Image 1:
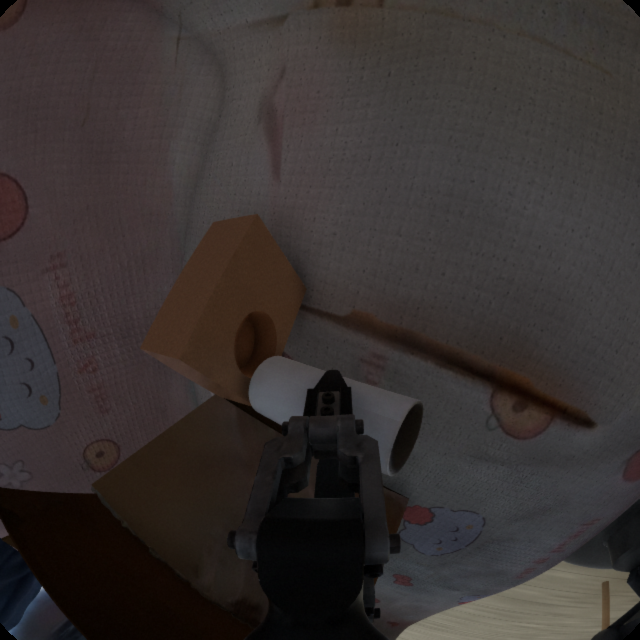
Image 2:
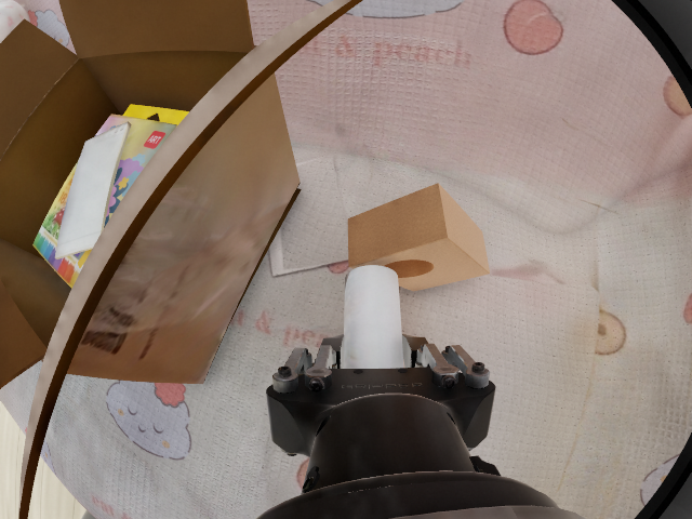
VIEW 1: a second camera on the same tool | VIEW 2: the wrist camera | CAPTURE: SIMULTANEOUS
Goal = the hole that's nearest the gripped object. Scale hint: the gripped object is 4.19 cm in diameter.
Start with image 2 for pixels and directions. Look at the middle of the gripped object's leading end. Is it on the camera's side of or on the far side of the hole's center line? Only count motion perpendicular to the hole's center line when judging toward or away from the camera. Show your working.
Image 2: leading end at [371, 278], hole at [406, 269]
Image 1: leading end at [272, 385], hole at [257, 344]
Let g be the gap along the axis, d the offset away from image 2's camera, and s the offset to the right in image 2
s ≈ -28.8 mm
In image 2 it looks 5.1 mm out along the axis: 0.95 g + 0.31 d + 0.02 s = 5.1
In image 1 it looks 26.3 mm across the axis (down is positive): -0.59 d - 0.81 s = 26.3
Solving: g = 7.6 mm, d = -5.0 mm
So: Camera's side
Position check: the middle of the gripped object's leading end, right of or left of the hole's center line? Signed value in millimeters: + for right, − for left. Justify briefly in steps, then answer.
Leading end at [371, 278], hole at [406, 269]
Gap along the axis ≈ 7.6 mm
Pushed straight in, it lands at [371, 269]
Its miss has a component of 35.7 px left
Scale that way ≈ 1.24 px/mm
Offset = 35.7 / 1.24 = 28.8 mm
So: -28.8
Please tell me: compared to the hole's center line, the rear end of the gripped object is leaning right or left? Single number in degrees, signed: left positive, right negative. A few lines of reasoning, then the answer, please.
Leading end at [371, 278]
50 mm back along its center line: [372, 339]
If it were straight, that would be at [373, 342]
The difference has a component of 0.0 px right
At about 1.36 px/mm, that's 0.0 / 1.36 = 0.0 mm
Its rear end leans asin(0.0 / 50) = 0° that way
So: 0
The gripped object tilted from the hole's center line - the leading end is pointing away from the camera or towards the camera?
Away
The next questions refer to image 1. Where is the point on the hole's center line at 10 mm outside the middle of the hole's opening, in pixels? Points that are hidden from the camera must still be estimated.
[269, 346]
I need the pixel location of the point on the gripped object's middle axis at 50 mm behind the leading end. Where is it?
[331, 410]
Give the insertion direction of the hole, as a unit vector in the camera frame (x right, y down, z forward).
[-0.89, -0.07, 0.45]
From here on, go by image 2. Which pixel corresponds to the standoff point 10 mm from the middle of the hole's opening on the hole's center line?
[407, 281]
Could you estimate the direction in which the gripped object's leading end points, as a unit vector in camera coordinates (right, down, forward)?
[0.01, -0.84, 0.54]
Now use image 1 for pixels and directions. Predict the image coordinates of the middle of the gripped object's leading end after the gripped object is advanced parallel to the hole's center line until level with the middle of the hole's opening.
[263, 383]
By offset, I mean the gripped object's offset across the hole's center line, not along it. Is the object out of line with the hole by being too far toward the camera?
No
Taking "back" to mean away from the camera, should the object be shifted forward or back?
forward
